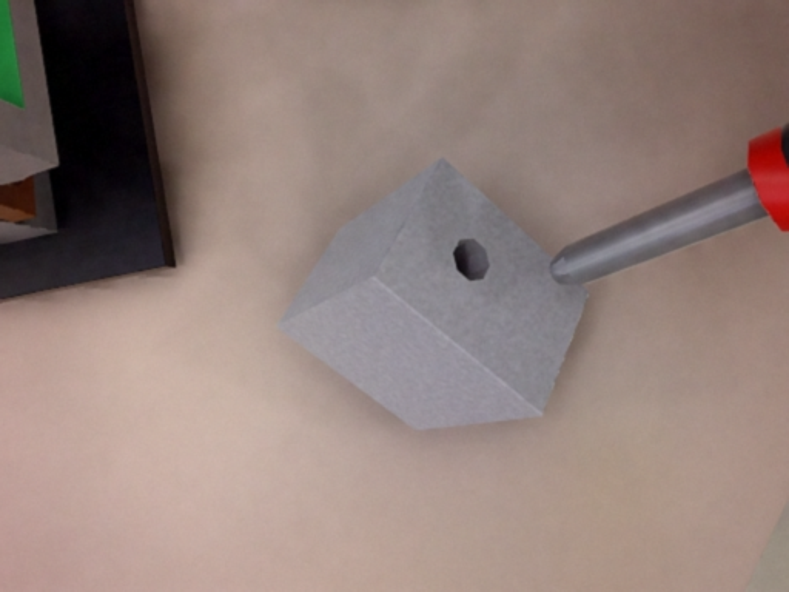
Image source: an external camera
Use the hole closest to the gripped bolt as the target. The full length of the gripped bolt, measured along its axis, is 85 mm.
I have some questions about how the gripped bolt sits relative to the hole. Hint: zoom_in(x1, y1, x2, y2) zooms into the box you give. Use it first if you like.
zoom_in(420, 200, 720, 500)
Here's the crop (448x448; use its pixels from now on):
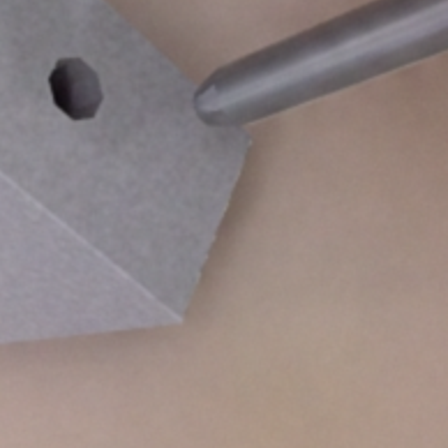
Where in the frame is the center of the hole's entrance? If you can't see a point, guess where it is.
[76, 88]
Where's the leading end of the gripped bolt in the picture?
[203, 108]
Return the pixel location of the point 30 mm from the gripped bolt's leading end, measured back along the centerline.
[422, 21]
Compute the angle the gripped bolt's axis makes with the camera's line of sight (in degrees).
58.1°
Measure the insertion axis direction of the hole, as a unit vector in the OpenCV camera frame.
[-0.51, 0.23, 0.83]
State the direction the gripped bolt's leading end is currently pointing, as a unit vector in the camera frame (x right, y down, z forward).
[-0.64, 0.30, 0.71]
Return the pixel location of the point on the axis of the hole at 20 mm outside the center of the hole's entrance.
[170, 46]
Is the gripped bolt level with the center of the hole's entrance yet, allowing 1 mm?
no
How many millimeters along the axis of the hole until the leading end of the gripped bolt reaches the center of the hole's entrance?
18 mm
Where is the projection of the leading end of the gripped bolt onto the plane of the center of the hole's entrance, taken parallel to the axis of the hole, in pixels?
[116, 139]
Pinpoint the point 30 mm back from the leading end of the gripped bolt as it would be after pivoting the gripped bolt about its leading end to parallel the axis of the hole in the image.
[401, 37]
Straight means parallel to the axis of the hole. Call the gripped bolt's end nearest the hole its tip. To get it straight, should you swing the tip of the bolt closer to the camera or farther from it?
farther
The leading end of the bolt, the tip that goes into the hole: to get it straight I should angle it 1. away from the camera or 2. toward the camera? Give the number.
1
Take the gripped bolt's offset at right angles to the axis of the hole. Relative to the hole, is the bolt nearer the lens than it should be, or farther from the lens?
Farther
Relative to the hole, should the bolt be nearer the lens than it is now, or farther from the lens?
Nearer
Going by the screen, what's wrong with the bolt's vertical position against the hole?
It's low
